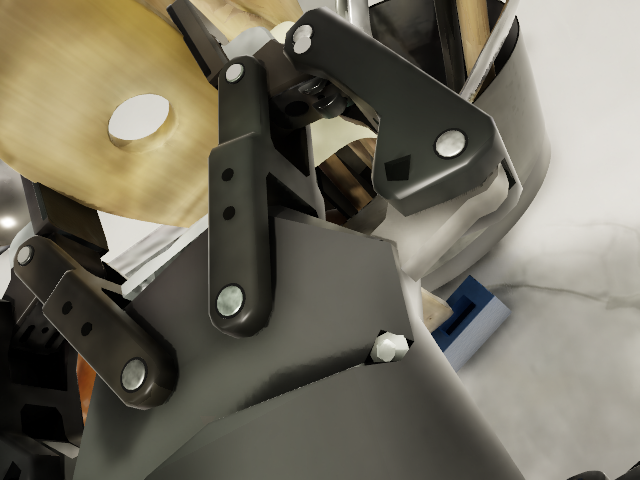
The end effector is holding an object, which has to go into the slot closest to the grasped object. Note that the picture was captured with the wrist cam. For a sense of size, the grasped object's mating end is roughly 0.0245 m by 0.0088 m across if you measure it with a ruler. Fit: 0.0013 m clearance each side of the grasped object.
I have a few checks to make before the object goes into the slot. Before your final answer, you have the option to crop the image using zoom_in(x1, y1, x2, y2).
zoom_in(350, 230, 490, 370)
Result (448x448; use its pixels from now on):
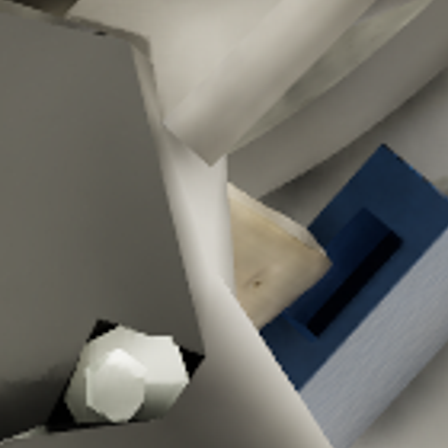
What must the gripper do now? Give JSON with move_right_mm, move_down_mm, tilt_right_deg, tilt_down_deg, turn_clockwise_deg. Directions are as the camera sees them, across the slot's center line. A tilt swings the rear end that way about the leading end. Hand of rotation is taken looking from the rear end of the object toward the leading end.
{"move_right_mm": 11.2, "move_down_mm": -2.3, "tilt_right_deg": 0, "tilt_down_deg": 0, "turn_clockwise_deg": -9}
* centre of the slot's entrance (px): (337, 274)
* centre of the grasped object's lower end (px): (278, 289)
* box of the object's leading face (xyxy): [224, 237, 333, 340]
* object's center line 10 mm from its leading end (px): (260, 277)
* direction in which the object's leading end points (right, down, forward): [0.51, 0.33, 0.80]
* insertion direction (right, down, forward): [0.50, 0.33, 0.80]
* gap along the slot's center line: 3.4 mm
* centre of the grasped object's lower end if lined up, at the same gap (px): (332, 270)
